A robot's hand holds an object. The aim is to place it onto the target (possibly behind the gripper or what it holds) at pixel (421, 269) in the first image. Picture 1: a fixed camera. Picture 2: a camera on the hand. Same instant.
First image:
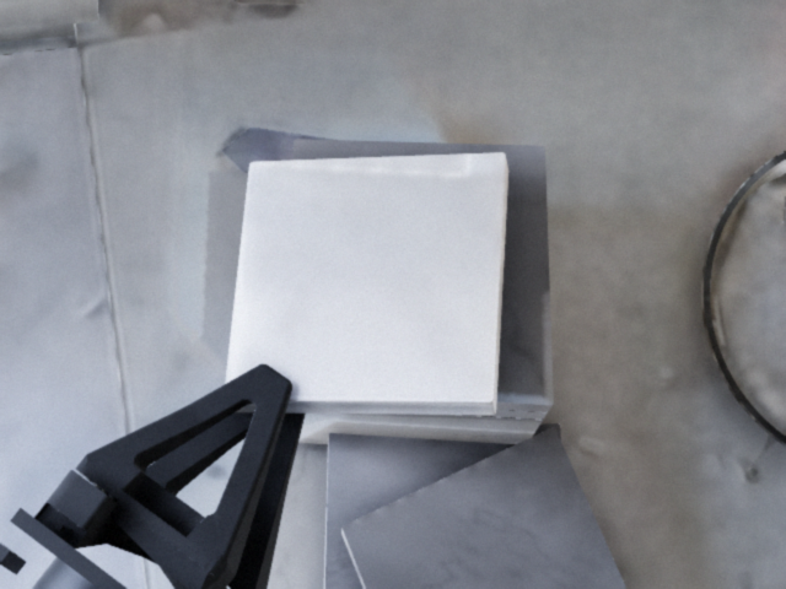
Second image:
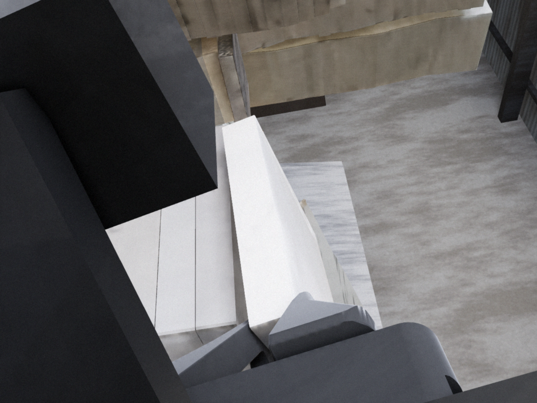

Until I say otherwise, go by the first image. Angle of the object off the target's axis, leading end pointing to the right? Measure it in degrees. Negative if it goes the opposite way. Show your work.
Leading end at [371, 288]
10 mm back along its center line: [367, 279]
If it were straight, that would be at [372, 281]
The difference has a component of 5.1 px to the left
At about 2.66 px/mm, that's 5.1 / 2.66 = 1.9 mm
Its back end leans asin(1.9 / 10) = 11° that way, so its leading end points to the right
So: 11
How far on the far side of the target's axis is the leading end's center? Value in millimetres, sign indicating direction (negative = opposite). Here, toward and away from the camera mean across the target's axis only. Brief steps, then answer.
The first image: leading end at [371, 288], target at [421, 269]
The second image: leading end at [276, 272], target at [253, 275]
Let g be the gap along the axis, d the offset away from the first image's camera, and s the offset to the right in the first image
s ≈ -17.4 mm
In the first image it looks -11.6 mm out along the axis: 0.27 g + 0.96 d + 0.04 s = -11.6
In the second image it looks 10.2 mm out along the axis: 0.99 g + 0.07 d + 0.09 s = 10.2
Solving: g = 12.9 mm, d = -15.0 mm
So: -15.0
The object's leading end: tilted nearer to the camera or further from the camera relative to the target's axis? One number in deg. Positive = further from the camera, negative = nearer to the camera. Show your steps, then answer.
Leading end at [371, 288]
10 mm back along its center line: [367, 279]
If it were straight, that would be at [372, 281]
The difference has a component of 1.3 px further from the camera
At about 2.56 px/mm, that's 1.3 / 2.56 = 0.5 mm
Its back end leans asin(0.5 / 10) = 3° that way, so its leading end points nearer to the camera
So: -3
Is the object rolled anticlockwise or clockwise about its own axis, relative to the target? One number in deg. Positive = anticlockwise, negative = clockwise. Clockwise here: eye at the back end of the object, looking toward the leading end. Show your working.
Across its leading end, its midline runs from [241, 288] to [504, 288]
Matched to the target, that would run from [241, 291] to [504, 285]
So it's rolled about 1° clockwise
So: -1
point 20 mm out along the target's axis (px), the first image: [424, 255]
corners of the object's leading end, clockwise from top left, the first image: [250, 170], [508, 168], [500, 415], [232, 412]
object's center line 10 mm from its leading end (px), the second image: [297, 264]
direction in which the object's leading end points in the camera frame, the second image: [-0.93, 0.33, 0.16]
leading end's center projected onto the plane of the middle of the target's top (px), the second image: [247, 276]
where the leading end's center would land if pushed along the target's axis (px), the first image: [370, 297]
